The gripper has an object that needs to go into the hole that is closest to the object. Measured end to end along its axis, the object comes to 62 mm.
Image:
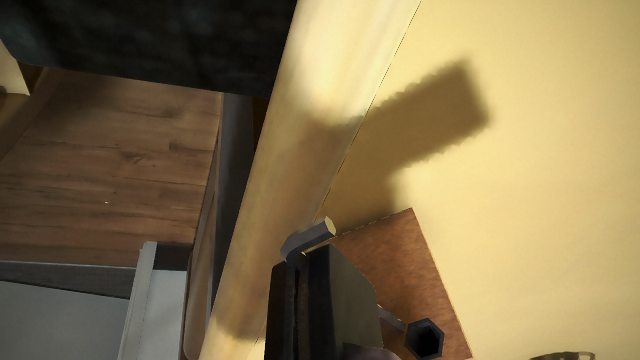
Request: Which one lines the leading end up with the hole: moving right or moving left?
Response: Right

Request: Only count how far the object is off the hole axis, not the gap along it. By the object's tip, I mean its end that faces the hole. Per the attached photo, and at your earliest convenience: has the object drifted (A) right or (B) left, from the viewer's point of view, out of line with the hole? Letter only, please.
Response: B

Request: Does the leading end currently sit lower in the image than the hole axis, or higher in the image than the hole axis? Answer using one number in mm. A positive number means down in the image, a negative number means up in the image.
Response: -4.0

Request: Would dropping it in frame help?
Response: Yes

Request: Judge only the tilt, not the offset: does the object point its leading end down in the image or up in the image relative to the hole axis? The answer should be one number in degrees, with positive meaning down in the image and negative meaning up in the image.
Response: -2

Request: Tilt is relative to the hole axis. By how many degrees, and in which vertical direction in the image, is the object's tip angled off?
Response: 2° up

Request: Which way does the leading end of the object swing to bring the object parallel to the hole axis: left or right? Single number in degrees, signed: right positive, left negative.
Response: -9

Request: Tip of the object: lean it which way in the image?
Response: Left
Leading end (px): (399, 327)
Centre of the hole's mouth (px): (424, 339)
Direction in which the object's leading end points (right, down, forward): [0.54, 0.52, 0.66]
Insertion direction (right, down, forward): [0.40, 0.59, 0.70]
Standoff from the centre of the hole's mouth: 1.6 mm
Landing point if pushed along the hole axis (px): (401, 329)
